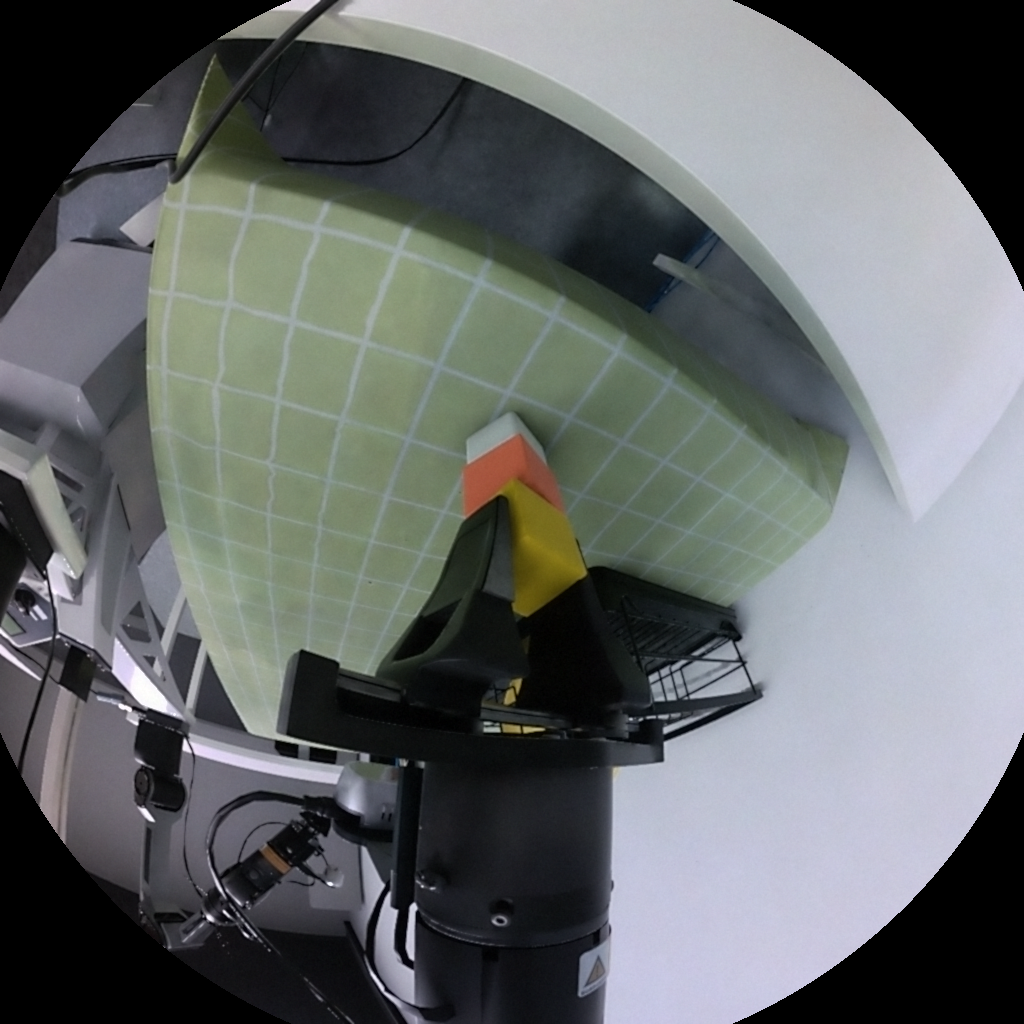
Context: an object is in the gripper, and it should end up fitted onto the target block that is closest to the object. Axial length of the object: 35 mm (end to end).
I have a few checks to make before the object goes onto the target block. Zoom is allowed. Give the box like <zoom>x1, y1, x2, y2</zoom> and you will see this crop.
<zoom>370, 440, 580, 650</zoom>
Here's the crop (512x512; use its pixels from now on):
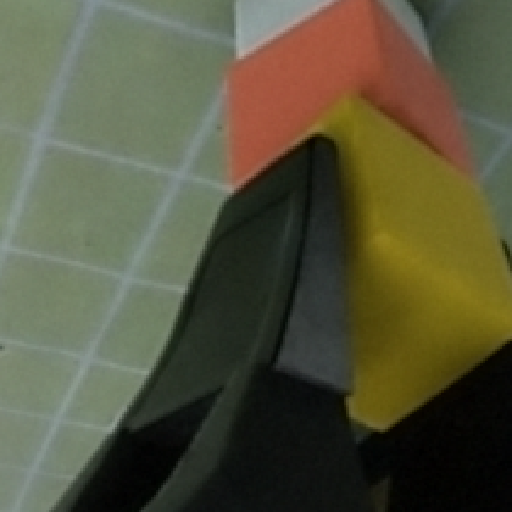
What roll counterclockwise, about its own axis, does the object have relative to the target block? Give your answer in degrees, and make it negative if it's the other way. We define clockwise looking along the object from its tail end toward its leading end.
12
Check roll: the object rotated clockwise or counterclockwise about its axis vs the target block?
counterclockwise
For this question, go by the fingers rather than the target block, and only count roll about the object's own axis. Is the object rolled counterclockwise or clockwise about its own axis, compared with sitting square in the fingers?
clockwise
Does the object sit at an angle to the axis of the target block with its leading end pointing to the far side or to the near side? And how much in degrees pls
far side, 6°
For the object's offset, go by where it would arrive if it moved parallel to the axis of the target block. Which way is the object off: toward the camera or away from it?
Toward the camera, 3.8 mm.
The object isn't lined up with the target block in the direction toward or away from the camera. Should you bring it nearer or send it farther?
Farther
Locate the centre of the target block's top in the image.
(361, 197)
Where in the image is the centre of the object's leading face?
(352, 198)
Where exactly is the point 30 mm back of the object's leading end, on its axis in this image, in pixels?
(377, 322)
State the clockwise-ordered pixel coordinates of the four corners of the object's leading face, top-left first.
(219, 210), (349, 87), (482, 186), (355, 289)
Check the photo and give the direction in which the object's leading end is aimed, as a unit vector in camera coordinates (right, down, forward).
[-0.13, -0.63, 0.76]
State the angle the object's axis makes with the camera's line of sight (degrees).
42°
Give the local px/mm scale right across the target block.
5.4
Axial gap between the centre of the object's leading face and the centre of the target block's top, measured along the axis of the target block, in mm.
3.3 mm
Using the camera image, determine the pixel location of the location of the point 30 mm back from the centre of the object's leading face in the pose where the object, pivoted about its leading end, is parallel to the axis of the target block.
(375, 335)
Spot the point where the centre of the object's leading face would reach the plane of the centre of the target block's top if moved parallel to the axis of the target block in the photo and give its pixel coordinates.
(350, 184)
